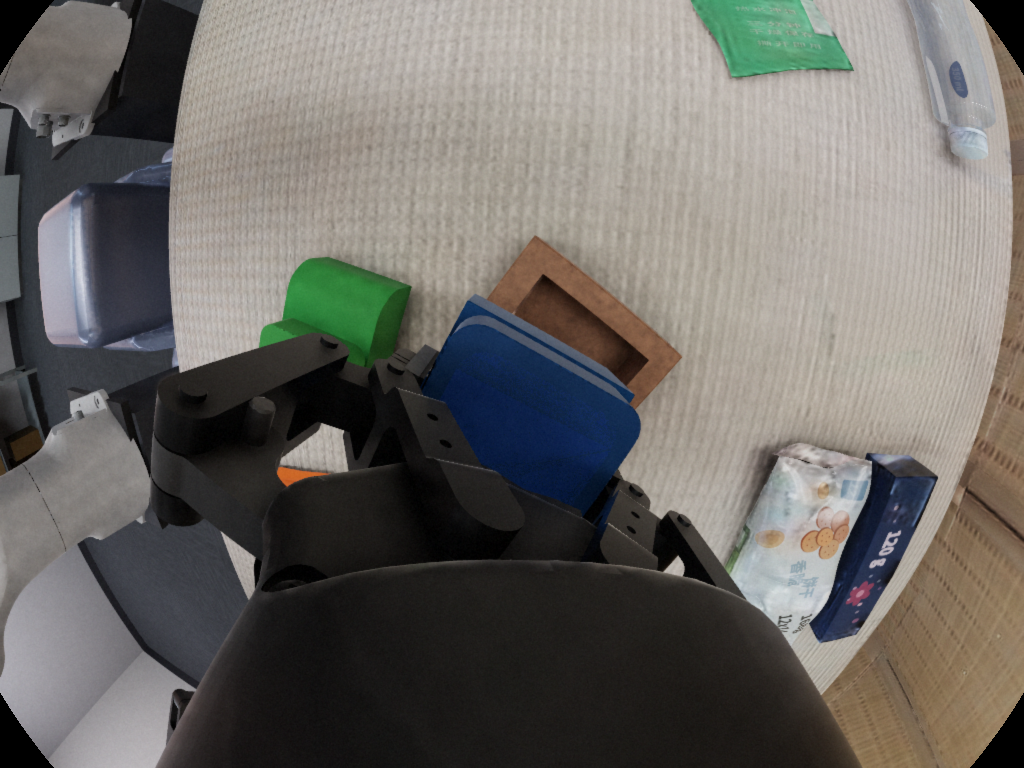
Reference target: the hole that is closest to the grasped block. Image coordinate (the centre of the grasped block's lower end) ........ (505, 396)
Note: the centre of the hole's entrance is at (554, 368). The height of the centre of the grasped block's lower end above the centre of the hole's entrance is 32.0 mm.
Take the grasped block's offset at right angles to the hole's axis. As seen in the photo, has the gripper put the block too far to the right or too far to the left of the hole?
It has put it too far to the left.
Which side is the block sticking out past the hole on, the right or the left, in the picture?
left
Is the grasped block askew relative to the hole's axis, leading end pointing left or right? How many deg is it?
left, 9°
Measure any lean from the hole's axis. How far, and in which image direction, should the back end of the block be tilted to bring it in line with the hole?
9° to the left
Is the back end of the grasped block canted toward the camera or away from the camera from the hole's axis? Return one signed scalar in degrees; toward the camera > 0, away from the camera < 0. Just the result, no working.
5
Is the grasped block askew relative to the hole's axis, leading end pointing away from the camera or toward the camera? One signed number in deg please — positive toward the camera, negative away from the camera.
-5
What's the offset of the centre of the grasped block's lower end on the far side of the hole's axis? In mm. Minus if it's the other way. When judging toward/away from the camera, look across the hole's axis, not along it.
9.6
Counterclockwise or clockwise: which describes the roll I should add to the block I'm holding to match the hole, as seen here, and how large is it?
Clockwise, 8°.
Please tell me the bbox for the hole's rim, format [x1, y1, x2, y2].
[464, 273, 649, 453]
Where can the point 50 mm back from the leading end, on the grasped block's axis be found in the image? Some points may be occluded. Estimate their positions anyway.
(507, 447)
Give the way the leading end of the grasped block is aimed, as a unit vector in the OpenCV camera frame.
[-0.03, -0.27, 0.96]
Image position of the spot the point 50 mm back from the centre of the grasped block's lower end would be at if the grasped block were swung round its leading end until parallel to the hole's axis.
(477, 451)
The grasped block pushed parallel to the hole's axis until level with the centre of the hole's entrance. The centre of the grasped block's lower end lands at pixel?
(516, 375)
